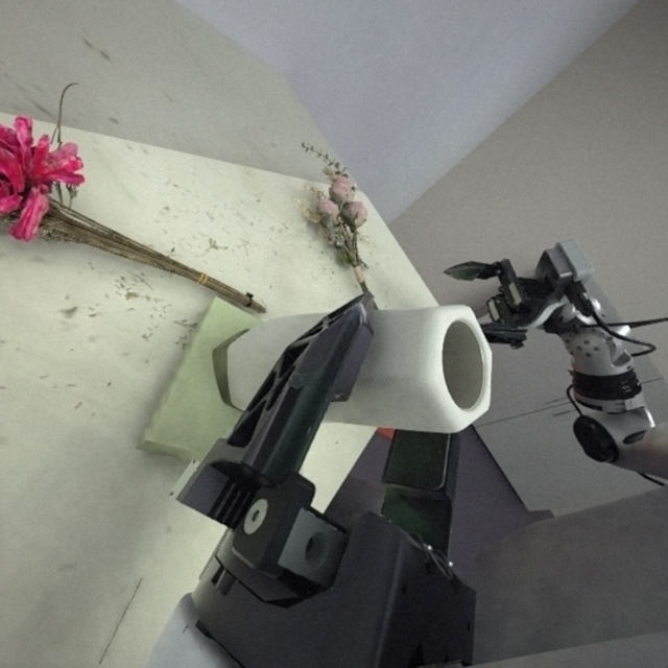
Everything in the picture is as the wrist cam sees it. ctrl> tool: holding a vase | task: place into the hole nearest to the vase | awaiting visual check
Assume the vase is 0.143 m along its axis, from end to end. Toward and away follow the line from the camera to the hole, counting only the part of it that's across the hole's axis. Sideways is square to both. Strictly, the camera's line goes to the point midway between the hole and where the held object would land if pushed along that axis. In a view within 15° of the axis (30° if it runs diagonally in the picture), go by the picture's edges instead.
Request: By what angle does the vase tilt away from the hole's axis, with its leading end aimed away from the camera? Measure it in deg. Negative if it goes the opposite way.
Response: 17
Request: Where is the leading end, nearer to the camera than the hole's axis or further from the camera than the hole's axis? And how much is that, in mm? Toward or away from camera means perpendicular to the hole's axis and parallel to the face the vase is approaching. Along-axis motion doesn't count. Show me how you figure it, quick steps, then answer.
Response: Leading end at [274, 369], hole at [258, 371]
Gap along the axis ≈ 19.8 mm
Pushed straight in, it lands at [260, 379]
Its miss has a component of 3.2 px nearer to the camera
Scale that way ≈ 1.07 px/mm
Offset = 3.2 / 1.07 = 3.0 mm
Answer: nearer, 3.0 mm
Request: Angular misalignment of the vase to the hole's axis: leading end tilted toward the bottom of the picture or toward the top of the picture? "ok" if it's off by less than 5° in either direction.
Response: up
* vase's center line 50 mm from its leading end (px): [312, 368]
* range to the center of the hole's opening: 22.7 cm
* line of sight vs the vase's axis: 27°
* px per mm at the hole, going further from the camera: 1.1
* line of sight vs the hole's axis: 37°
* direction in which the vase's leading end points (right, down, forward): [-0.62, 0.11, 0.77]
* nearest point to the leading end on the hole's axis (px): [272, 361]
